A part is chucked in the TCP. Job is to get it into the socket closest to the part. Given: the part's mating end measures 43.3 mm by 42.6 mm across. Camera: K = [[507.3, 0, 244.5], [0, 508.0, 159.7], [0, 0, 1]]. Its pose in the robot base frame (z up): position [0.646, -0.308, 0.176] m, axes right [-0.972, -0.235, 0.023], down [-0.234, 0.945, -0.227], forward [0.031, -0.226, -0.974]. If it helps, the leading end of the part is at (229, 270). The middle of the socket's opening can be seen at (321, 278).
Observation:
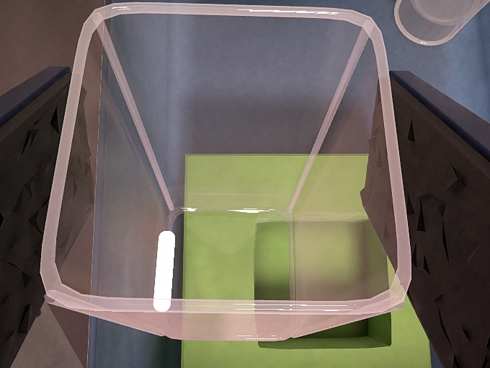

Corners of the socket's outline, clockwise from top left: (253, 212), (383, 211), (393, 348), (254, 349)
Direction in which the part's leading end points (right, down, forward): [-0.03, 0.41, 0.91]

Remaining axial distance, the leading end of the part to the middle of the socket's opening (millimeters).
Hard to tell when looking along the axis: probably 3 to 22 mm. A side view would settle it.
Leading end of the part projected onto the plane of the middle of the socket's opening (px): (229, 271)
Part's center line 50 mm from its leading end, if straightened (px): (227, 267)

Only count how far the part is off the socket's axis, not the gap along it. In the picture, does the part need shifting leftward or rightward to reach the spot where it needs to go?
It needs shifting rightward.

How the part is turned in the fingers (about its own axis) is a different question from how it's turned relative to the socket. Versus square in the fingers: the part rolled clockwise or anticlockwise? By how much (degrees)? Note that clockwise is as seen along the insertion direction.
Clockwise, 1 degree

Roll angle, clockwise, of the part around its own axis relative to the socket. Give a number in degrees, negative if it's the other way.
+1

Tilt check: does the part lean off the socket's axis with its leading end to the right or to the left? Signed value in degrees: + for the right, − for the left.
0

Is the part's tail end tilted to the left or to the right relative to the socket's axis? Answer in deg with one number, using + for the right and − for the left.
0

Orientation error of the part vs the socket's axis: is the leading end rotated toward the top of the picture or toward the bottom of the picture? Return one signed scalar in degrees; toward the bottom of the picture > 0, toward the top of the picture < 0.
+11

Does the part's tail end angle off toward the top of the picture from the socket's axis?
Yes

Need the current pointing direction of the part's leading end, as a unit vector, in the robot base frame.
[-0.04, 0.19, -0.98]

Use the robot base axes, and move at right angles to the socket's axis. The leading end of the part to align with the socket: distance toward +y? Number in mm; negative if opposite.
-4.9

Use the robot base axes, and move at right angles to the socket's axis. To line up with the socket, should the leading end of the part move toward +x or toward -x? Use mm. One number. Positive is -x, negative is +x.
+29.9

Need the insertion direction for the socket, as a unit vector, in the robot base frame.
[0.00, 0.00, -1.00]

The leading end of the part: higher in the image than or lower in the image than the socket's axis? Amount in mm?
Higher, 2.3 mm

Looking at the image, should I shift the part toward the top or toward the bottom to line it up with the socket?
Shift it toward the bottom of the image.
